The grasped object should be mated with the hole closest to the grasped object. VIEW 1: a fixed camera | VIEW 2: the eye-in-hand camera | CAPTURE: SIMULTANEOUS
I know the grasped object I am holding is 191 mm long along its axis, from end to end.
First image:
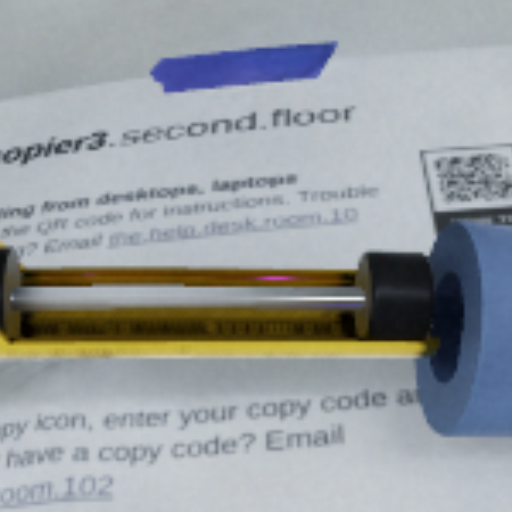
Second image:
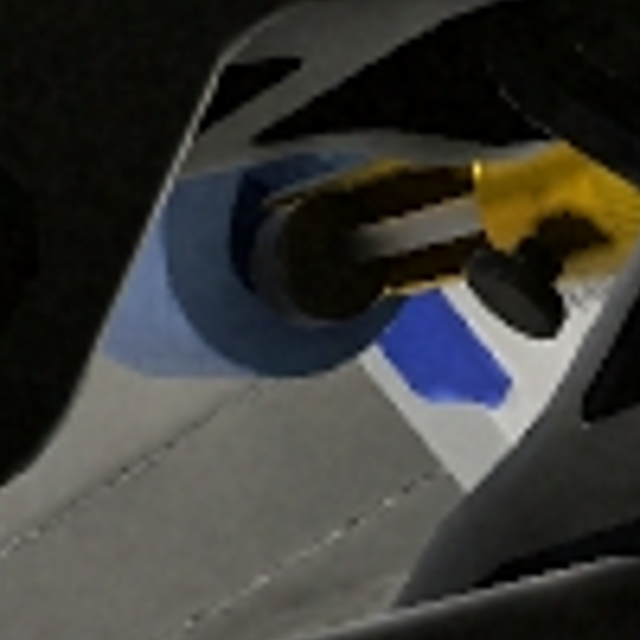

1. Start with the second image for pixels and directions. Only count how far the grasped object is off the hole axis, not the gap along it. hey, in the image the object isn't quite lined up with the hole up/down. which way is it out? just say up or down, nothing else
down

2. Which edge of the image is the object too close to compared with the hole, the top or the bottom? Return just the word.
bottom

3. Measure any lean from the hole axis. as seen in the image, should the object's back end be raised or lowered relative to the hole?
it should be lowered.

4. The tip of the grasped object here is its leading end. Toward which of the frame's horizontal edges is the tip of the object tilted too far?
Toward the bottom edge
